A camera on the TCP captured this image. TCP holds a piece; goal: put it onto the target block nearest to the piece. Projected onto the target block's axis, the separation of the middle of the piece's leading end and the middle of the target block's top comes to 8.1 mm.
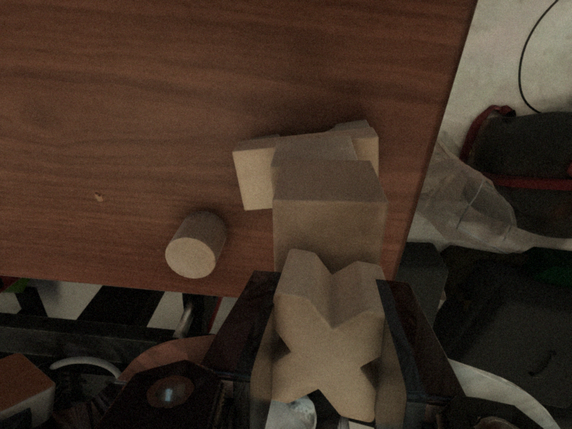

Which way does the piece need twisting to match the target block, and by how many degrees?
Counterclockwise, 8°
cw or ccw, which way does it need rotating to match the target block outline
ccw
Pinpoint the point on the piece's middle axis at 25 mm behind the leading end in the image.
(325, 360)
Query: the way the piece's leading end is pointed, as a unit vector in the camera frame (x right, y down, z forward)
[0.13, -0.24, 0.96]
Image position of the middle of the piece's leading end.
(326, 298)
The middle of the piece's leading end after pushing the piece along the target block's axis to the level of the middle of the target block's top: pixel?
(325, 277)
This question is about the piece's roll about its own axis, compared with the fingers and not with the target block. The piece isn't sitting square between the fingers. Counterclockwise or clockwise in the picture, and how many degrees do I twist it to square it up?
Counterclockwise, 7°
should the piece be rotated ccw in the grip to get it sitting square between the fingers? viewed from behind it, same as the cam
yes
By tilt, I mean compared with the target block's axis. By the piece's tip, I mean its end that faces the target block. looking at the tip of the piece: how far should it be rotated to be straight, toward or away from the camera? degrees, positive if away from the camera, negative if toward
-16°
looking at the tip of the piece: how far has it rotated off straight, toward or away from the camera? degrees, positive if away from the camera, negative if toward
+16°
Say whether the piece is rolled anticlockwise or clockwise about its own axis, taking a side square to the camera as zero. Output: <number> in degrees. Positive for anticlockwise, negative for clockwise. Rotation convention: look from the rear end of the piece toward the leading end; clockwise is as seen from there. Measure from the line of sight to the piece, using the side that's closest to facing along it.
-9
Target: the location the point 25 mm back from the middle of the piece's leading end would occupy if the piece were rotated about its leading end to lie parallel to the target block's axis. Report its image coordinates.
(331, 387)
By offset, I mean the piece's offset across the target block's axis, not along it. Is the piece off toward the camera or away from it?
away
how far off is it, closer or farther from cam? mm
farther, 10.0 mm
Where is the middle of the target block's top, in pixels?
(327, 248)
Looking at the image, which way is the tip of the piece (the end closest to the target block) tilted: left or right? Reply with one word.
right
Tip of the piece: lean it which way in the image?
Left
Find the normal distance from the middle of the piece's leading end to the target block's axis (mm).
10.0 mm
